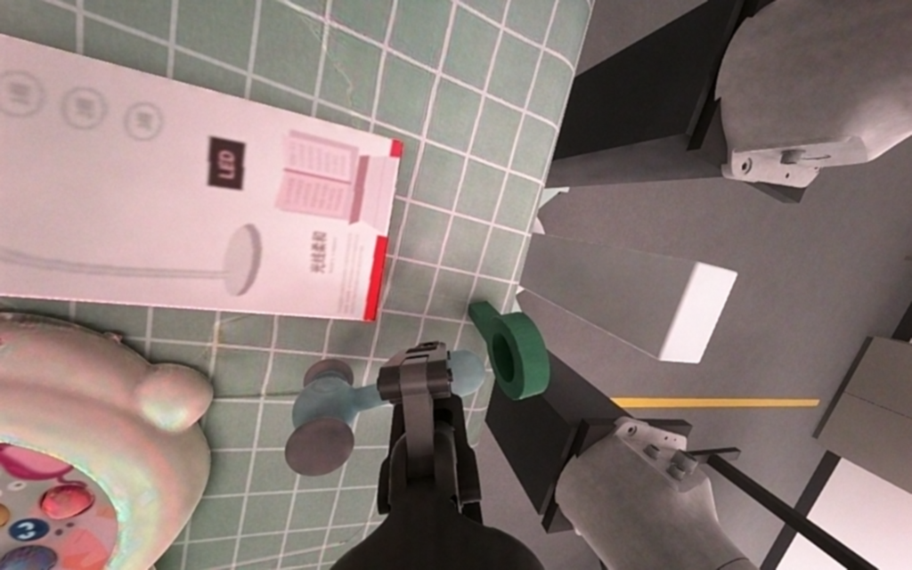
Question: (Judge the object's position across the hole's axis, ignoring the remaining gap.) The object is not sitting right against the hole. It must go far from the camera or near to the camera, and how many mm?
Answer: Near to the camera, by 5 mm.

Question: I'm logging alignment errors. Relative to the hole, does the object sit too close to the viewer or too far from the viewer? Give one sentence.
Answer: It sits too far from the viewer.

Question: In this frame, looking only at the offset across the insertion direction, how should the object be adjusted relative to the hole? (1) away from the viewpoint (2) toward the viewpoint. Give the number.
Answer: 2

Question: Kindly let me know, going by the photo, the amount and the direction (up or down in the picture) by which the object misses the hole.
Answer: Down, 3 mm

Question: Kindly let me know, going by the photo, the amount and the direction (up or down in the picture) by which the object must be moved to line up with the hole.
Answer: Up, 3 mm
